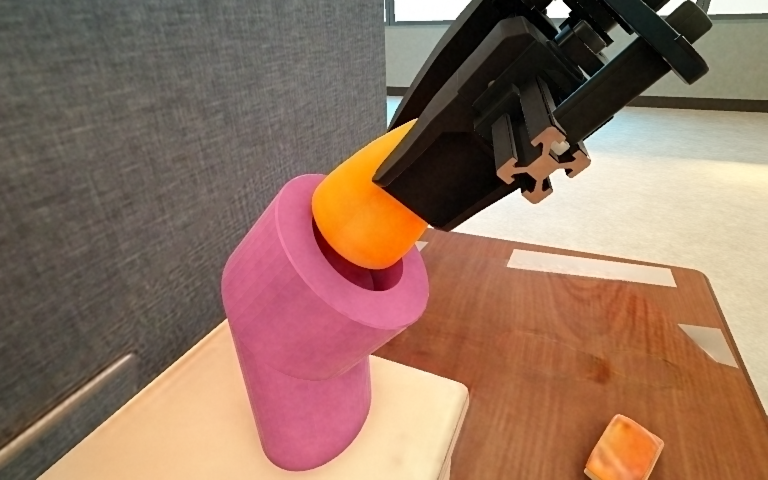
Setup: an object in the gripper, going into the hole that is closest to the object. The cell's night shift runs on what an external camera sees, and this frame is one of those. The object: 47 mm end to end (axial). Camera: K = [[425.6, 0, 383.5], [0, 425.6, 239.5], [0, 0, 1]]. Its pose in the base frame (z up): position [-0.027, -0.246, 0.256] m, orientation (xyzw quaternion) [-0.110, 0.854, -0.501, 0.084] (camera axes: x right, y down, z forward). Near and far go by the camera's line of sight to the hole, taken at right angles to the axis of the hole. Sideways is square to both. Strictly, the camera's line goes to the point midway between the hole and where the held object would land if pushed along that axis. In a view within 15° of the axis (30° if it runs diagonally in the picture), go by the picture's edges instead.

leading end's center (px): [358, 225]
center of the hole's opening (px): [360, 244]
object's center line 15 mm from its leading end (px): [385, 197]
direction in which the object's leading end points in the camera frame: [-0.60, 0.55, 0.58]
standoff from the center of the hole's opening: 3.5 mm
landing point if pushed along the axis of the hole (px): [352, 231]
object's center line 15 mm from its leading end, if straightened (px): [386, 196]
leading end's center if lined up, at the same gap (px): [366, 238]
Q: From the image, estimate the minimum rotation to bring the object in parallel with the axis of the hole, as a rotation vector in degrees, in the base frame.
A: [2, 0, 2]
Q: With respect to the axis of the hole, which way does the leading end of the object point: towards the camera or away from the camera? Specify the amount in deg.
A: away, 3°
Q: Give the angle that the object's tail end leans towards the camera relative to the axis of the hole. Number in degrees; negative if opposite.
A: 3
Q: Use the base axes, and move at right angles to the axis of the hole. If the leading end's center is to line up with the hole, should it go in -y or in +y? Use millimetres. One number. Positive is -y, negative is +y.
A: -2.4
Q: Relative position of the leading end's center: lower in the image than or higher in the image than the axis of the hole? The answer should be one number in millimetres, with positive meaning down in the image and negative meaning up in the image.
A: -5.1
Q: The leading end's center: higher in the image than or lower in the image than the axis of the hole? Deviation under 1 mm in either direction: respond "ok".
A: higher
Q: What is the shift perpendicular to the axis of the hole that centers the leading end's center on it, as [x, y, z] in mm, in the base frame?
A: [-3.6, 2.4, -3.2]
